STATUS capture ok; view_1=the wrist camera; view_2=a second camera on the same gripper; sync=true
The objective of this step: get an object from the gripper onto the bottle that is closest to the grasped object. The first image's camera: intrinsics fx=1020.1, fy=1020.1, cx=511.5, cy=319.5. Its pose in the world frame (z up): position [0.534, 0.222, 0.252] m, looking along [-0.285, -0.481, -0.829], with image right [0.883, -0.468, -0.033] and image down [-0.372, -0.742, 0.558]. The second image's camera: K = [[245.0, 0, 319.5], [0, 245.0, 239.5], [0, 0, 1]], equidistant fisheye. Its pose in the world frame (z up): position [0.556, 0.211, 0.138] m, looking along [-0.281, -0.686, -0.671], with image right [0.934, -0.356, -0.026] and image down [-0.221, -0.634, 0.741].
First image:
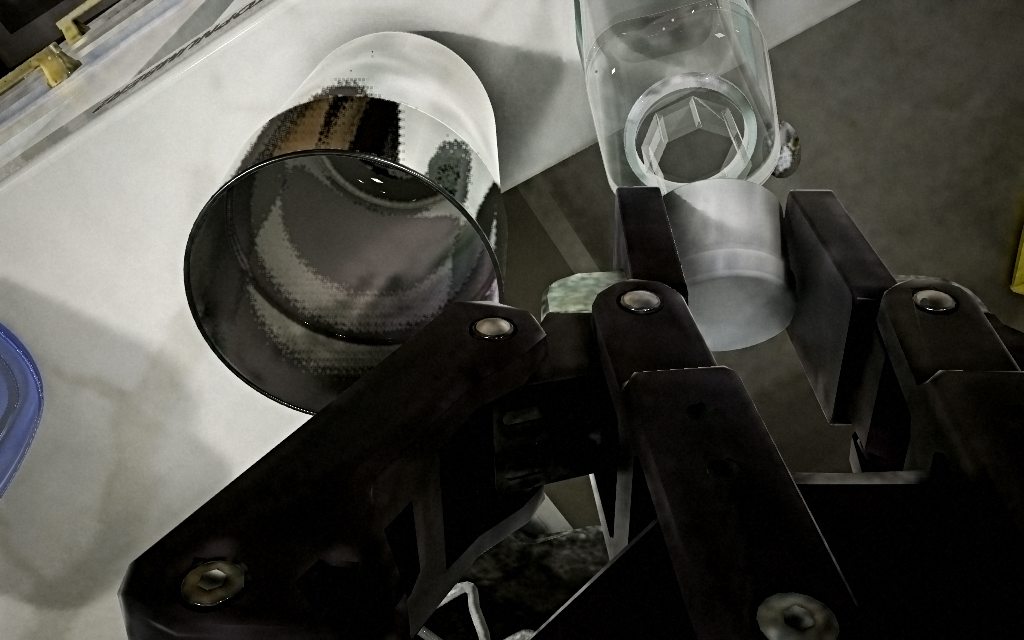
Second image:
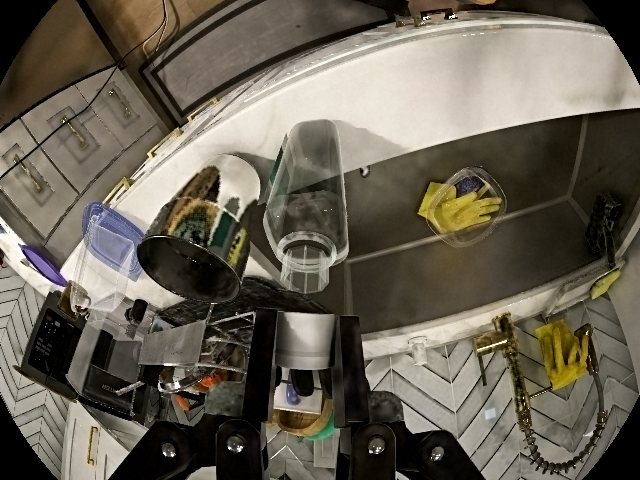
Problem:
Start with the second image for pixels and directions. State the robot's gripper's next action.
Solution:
Swing the object's tail end 23.9° nearer to the camera, pivoting on its leading end. Shift the object 1.2 mm to the left and 4.6 mm nearer to the camera. Then slide it straight on.

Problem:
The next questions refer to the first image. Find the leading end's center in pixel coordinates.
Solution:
x=711, y=221

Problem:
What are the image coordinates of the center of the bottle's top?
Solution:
x=698, y=169

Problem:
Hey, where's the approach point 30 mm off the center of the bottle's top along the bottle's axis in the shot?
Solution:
x=722, y=256

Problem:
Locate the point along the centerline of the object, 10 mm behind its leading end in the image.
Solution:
x=718, y=270

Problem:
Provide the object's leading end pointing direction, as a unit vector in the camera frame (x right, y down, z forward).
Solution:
[0.00, -0.85, 0.53]

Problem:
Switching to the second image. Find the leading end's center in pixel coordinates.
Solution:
x=305, y=313

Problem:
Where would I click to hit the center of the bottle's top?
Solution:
x=304, y=282

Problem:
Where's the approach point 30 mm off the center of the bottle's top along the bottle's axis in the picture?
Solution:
x=298, y=361

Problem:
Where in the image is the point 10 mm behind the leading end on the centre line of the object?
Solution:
x=304, y=340

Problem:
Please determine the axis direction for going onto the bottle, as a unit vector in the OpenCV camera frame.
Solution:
[0.03, -0.74, 0.67]

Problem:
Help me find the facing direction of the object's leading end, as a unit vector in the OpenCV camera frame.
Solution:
[0.05, -0.95, 0.31]

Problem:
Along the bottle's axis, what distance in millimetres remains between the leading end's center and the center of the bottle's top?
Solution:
10.6 mm

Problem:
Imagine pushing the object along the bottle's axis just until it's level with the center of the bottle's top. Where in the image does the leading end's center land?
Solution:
x=307, y=288

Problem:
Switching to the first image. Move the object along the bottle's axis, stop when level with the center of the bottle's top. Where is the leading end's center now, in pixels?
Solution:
x=704, y=192
